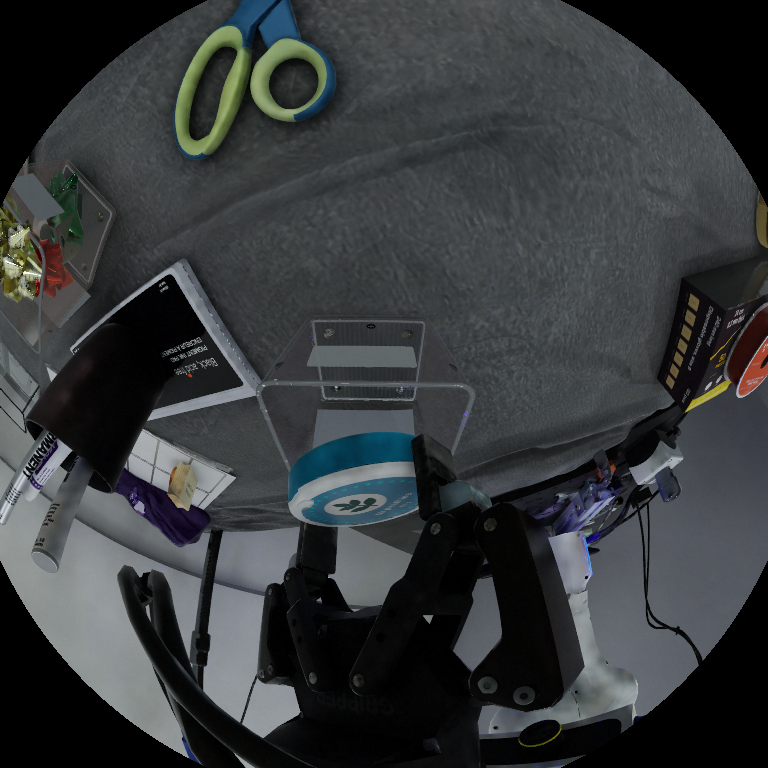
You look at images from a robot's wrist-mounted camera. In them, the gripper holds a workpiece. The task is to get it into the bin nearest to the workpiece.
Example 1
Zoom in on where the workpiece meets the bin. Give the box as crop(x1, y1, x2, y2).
crop(210, 250, 570, 610)
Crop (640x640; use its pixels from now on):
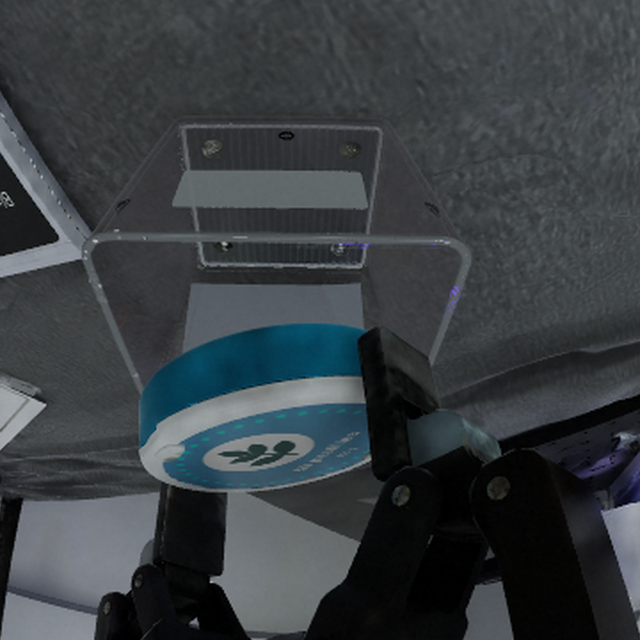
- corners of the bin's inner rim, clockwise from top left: [81, 240], [470, 245], [404, 422], [155, 418]
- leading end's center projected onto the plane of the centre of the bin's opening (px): [273, 355]
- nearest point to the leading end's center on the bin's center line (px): [275, 390]
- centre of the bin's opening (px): [276, 356]
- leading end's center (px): [272, 389]
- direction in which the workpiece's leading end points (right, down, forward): [-0.21, -0.73, 0.65]

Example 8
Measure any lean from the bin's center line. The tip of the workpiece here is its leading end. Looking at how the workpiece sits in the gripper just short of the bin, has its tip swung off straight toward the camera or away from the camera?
Its tip has swung 4° toward the camera.

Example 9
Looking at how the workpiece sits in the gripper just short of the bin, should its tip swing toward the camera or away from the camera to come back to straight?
Its tip should swing 4° away from the camera.
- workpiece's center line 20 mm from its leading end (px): [284, 453]

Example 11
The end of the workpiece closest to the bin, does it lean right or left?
It leans left.
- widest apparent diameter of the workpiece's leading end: 256 px
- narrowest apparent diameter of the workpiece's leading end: 111 px
